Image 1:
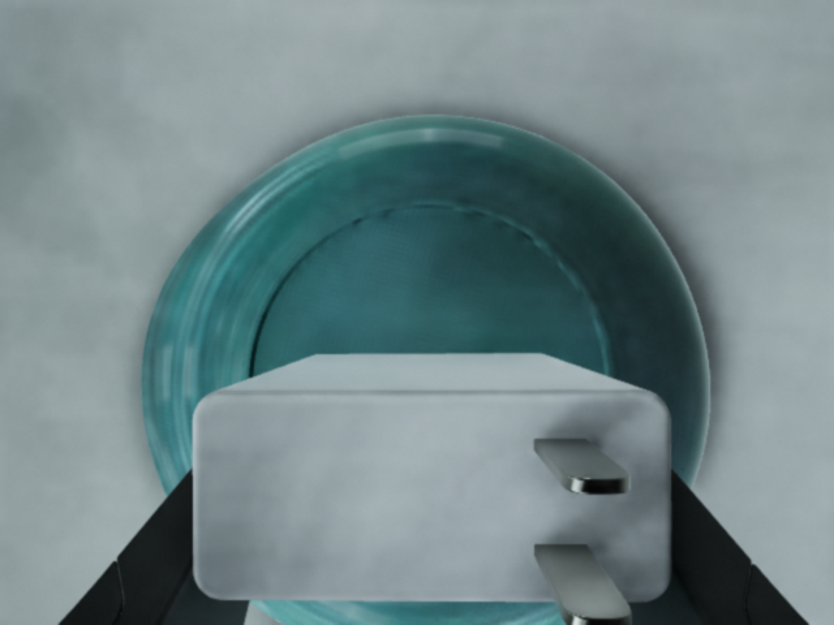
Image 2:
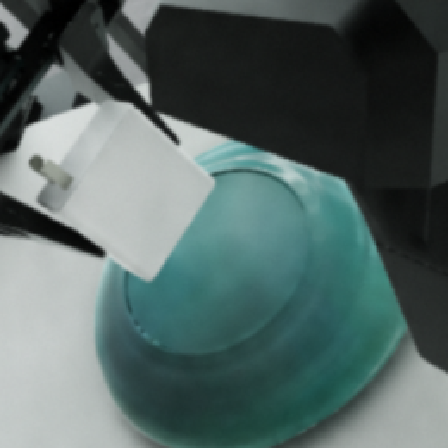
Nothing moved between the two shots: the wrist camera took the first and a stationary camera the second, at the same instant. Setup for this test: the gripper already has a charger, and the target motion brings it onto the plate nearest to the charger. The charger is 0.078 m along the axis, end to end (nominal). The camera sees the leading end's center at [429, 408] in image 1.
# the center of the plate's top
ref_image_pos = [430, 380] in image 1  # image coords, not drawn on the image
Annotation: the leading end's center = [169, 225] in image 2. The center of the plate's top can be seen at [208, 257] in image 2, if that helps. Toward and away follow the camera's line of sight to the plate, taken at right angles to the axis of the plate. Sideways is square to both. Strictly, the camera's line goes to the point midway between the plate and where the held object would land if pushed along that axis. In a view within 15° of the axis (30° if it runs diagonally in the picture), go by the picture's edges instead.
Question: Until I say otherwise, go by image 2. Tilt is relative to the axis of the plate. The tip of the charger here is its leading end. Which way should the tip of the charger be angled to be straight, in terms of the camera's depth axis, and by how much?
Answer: Away from the camera, 5.1°
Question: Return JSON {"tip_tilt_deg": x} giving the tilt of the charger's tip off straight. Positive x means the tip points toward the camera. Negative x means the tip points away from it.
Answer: {"tip_tilt_deg": 5.1}
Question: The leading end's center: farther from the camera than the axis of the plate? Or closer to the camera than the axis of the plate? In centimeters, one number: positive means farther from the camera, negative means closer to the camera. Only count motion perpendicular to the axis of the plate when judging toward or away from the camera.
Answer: 0.6
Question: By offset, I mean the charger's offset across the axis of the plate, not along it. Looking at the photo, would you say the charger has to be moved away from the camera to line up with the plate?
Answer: No
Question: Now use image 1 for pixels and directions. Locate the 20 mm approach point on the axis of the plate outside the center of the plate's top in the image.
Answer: [429, 382]
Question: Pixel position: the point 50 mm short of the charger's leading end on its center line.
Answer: [429, 469]
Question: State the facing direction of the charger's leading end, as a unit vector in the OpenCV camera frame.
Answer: [0.02, 0.00, 1.00]
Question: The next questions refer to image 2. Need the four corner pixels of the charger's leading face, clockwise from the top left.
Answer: [185, 171], [218, 181], [151, 284], [122, 267]
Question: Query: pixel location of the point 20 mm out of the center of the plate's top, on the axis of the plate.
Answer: [186, 237]
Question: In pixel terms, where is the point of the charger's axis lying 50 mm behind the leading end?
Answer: [100, 167]
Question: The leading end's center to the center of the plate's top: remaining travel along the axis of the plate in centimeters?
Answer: 2.8 cm
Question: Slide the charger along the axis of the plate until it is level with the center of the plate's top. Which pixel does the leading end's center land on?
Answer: [200, 253]
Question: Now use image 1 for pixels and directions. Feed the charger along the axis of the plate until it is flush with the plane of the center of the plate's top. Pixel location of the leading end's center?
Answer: [430, 401]
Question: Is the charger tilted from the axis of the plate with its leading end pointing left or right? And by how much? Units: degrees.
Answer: left, 0.8°
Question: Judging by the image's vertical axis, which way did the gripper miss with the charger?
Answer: Down
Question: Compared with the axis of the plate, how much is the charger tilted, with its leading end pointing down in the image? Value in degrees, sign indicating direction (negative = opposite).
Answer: -5.4
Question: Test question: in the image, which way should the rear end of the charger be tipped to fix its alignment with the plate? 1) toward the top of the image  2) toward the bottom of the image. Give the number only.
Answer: 1
